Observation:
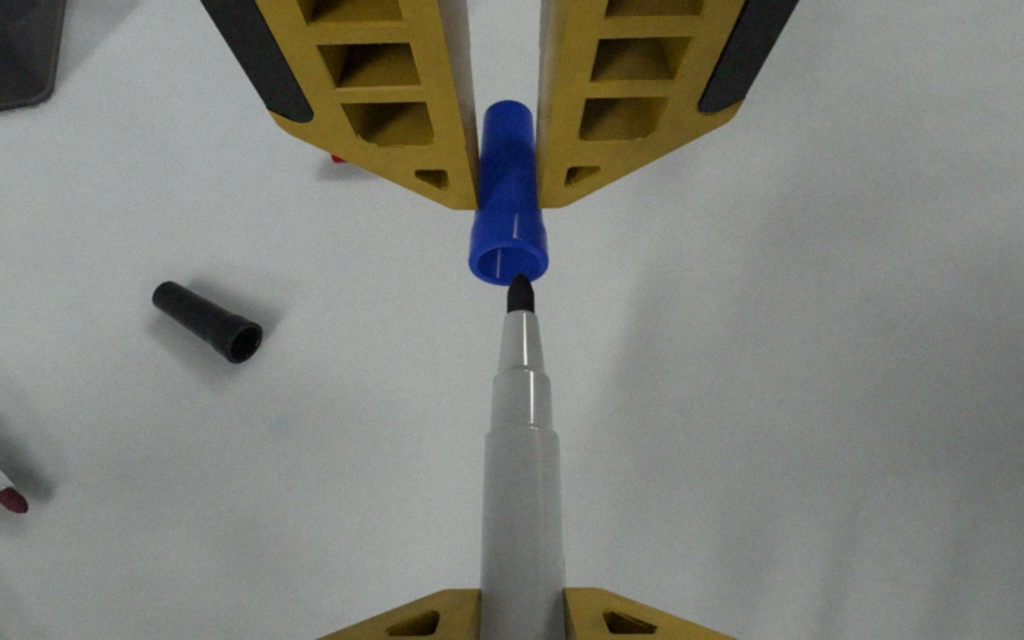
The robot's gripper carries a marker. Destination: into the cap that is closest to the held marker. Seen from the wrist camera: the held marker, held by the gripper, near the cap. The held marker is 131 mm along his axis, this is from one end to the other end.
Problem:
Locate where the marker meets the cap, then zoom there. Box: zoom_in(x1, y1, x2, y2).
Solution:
zoom_in(420, 220, 640, 440)
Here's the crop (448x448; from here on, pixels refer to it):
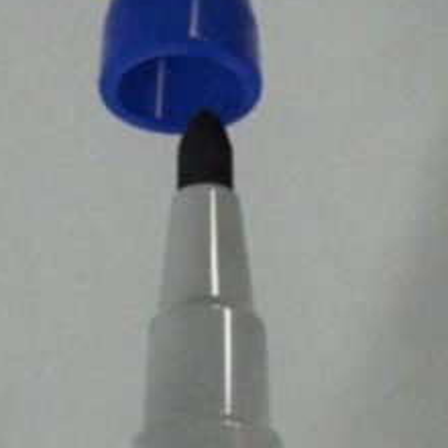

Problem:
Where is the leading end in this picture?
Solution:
(204,110)

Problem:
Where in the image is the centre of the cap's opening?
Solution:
(180,92)

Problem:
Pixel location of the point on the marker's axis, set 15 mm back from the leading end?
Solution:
(205,271)

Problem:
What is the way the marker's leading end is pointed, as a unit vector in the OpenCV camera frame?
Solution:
[0.00, -0.87, 0.49]

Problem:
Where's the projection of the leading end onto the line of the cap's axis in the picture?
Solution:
(180,112)

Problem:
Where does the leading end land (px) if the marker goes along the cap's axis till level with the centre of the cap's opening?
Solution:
(204,90)

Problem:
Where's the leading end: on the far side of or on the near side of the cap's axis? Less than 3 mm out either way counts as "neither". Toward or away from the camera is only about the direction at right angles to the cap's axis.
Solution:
neither

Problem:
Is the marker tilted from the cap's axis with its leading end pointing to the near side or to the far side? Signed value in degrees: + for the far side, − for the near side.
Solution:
0

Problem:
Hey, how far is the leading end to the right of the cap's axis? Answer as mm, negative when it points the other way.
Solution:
2.0

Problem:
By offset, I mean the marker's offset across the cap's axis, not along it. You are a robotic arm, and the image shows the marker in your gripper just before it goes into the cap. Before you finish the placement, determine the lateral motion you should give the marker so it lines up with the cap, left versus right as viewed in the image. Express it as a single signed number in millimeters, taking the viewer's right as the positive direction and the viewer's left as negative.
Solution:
-2.0 mm
